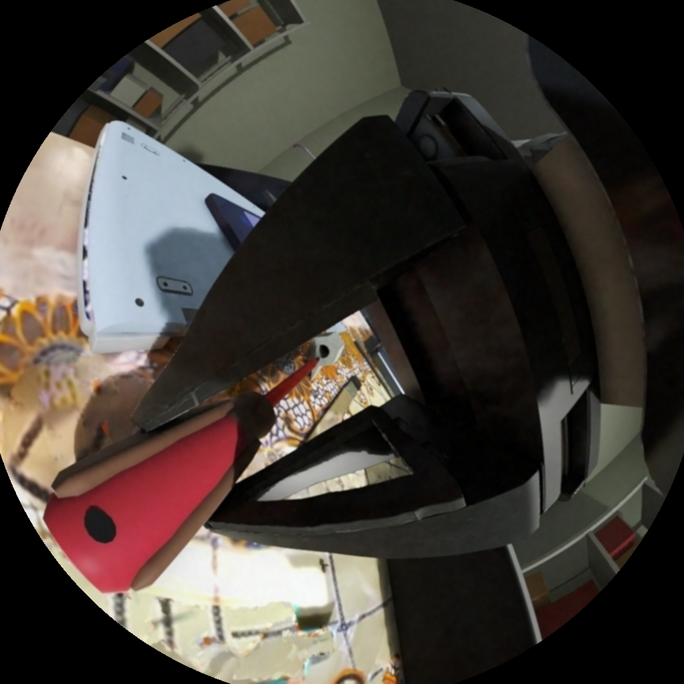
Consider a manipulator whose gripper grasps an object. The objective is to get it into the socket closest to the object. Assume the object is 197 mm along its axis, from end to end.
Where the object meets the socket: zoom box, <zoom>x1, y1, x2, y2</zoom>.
<zoom>280, 310, 380, 410</zoom>
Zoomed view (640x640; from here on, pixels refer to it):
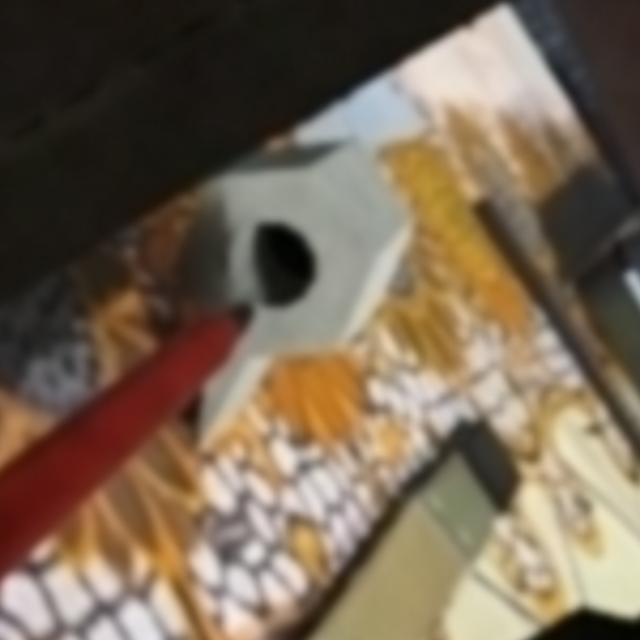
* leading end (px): [250, 309]
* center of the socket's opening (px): [273, 265]
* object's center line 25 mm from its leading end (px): [194, 351]
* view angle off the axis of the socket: 20°
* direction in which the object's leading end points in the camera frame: [0.17, -0.13, 0.98]
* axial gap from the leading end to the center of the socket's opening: 1.5 mm
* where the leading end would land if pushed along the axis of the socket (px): [254, 306]
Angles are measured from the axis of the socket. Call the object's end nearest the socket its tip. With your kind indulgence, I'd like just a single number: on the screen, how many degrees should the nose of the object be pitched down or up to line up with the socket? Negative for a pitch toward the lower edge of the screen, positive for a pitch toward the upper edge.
+3°
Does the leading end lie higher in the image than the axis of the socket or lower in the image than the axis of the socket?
lower
